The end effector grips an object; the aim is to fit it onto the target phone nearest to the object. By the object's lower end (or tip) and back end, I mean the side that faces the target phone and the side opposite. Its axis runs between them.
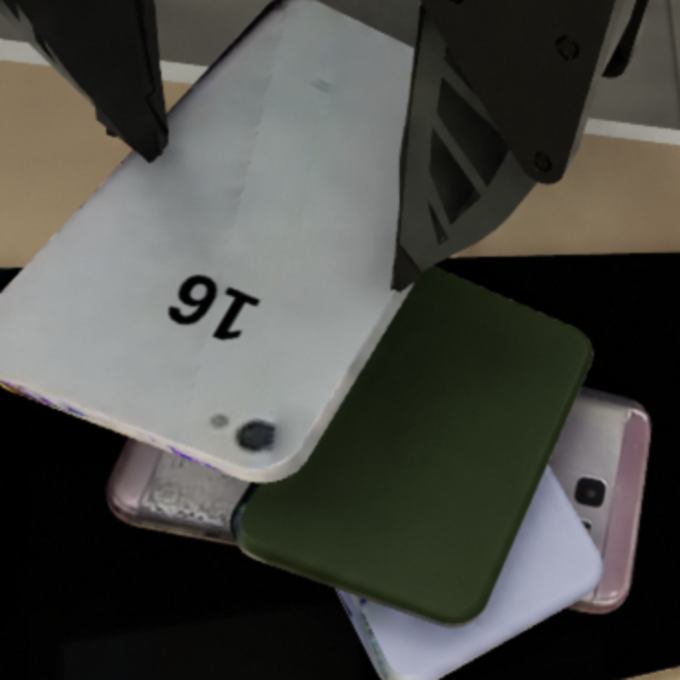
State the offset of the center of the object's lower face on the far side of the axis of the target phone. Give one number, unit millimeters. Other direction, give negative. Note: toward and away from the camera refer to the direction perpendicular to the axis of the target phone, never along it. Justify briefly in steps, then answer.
Lower end at (286, 225), target phone at (432, 423)
Gap along the axis ≈ 47.7 mm
Pushed straight on, it lands at (311, 334)
Its miss has a component of 95.9 px away from the camera
Scale that way ≈ 3.26 px/mm
Offset = 95.9 / 3.26 = 29.4 mm
=> +29.4

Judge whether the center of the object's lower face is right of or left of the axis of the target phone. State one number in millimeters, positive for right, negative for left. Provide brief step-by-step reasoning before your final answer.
Lower end at (286, 225), target phone at (432, 423)
Gap along the axis ≈ 47.7 mm
Pushed straight on, it lands at (311, 334)
Its miss has a component of 112.0 px left
Scale that way ≈ 3.94 px/mm
Offset = 112.0 / 3.94 = 28.4 mm
=> -28.4

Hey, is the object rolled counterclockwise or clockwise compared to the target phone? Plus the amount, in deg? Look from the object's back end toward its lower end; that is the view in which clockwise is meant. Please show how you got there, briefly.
Across its lower end, its midline runs from (151, 164) to (414, 282)
Matched to the target phone, that would run from (151, 165) to (415, 281)
So it's rolled about 0°
=> 0°

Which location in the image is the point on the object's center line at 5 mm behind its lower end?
(283, 211)

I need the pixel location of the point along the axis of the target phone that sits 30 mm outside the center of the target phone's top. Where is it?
(435, 372)

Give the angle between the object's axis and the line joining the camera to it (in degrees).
36°
